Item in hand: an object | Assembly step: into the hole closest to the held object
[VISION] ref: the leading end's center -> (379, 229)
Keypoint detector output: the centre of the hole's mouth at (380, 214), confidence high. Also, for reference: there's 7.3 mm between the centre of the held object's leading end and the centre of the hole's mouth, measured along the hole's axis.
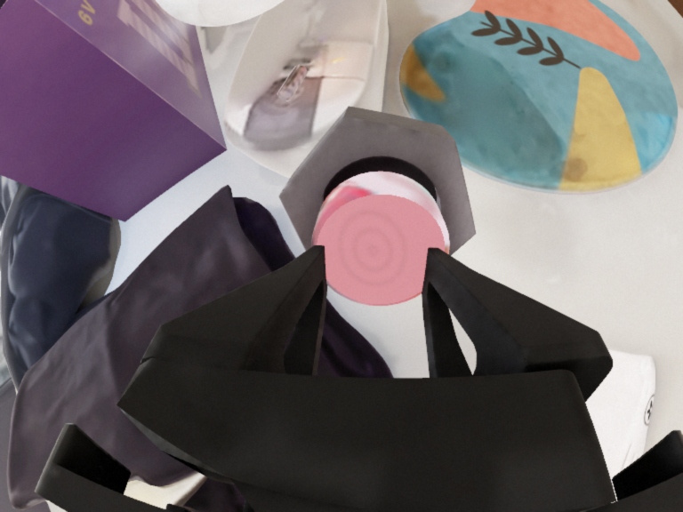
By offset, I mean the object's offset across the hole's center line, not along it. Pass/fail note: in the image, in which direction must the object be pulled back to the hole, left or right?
Right
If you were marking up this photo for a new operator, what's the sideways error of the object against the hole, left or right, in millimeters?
Left, 1 mm
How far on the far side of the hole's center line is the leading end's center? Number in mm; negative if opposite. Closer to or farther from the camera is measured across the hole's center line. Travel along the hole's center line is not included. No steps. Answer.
2
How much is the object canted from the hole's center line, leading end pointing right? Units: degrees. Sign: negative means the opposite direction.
-0.9
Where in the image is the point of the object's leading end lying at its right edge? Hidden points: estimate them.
(440, 227)
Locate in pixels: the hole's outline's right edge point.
(441, 213)
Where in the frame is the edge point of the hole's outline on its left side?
(320, 216)
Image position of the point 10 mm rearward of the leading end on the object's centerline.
(380, 242)
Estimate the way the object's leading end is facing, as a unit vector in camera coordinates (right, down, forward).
[0.07, -0.54, 0.84]
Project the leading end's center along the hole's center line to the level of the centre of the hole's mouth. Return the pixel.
(379, 220)
